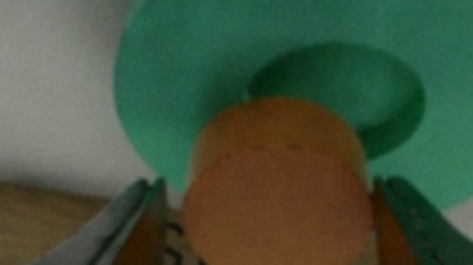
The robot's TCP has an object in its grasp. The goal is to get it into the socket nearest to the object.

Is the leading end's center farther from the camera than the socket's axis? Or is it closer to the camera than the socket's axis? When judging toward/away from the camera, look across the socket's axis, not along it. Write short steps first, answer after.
Leading end at (277, 168), socket at (333, 109)
Gap along the axis ≈ 8.3 mm
Pushed straight in, it lands at (278, 136)
Its miss has a component of 26.8 px farther from the camera
Scale that way ≈ 3.19 px/mm
Offset = 26.8 / 3.19 = 8.4 mm
Answer: farther
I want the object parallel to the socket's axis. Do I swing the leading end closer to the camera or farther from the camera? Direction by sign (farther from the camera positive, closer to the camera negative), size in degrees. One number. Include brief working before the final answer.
Leading end at (277, 168)
10 mm back along its center line: (277, 202)
If it were straight, that would be at (277, 209)
The difference has a component of 6.0 px closer to the camera
At about 3.08 px/mm, that's 6.0 / 3.08 = 1.9 mm
Its tail end leans asin(1.9 / 10) = 11° that way, so its leading end points farther from the camera
Answer: -11
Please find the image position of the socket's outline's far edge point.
(333, 166)
